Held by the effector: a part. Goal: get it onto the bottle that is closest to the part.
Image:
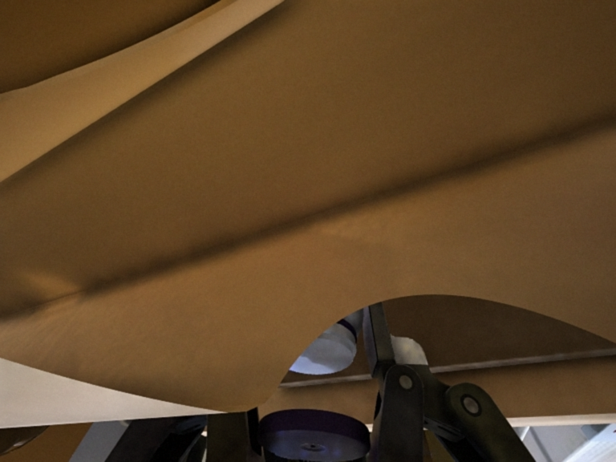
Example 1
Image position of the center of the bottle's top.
[312, 358]
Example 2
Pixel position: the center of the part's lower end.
[312, 429]
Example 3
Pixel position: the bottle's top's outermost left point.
[271, 355]
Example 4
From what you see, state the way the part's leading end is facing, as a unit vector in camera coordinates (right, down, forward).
[0.06, -0.56, 0.82]
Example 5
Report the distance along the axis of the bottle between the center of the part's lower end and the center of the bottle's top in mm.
22.8 mm
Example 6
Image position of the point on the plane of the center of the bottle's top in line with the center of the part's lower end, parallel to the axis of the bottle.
[314, 361]
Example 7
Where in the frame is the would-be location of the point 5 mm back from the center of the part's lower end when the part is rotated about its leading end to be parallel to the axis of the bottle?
[311, 448]
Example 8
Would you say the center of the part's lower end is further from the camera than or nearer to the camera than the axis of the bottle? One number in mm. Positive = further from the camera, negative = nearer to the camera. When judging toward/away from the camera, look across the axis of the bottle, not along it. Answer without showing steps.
3.1
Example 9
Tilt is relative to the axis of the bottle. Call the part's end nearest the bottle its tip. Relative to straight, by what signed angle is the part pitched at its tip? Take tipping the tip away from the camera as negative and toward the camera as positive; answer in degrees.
-3°
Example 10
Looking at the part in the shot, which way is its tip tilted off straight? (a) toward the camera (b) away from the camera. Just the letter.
b
